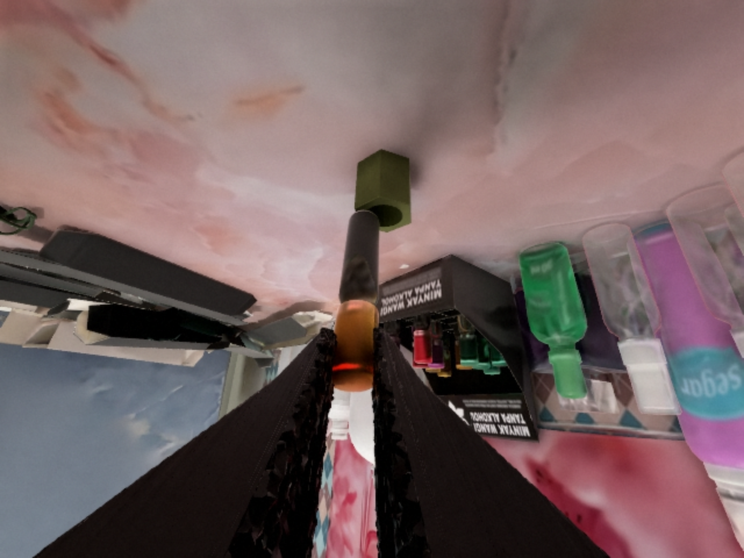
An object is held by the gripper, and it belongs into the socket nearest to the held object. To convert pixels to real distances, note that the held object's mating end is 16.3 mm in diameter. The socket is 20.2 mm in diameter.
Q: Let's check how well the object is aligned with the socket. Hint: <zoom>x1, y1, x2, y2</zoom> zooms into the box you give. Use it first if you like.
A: <zoom>280, 170, 440, 330</zoom>
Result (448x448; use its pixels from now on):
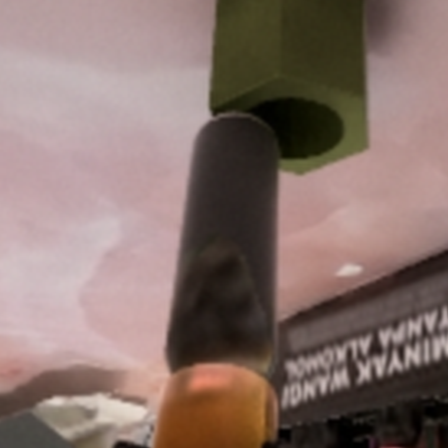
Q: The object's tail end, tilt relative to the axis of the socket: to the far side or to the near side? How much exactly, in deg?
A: 20° to the near side
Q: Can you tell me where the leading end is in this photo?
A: (235, 147)
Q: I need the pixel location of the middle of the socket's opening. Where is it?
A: (291, 130)
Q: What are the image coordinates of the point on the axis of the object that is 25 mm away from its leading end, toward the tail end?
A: (228, 236)
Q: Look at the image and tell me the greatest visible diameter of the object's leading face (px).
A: 86
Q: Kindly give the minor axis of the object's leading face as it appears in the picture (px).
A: 70
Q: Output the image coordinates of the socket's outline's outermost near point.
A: (294, 97)
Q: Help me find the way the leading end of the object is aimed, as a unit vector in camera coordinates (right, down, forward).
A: [0.03, -0.73, 0.68]
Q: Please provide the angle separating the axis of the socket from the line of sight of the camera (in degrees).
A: 55
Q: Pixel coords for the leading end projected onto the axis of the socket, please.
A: (290, 151)
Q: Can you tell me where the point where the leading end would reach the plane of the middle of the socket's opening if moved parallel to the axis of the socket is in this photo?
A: (237, 126)
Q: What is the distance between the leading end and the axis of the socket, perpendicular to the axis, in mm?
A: 10.3
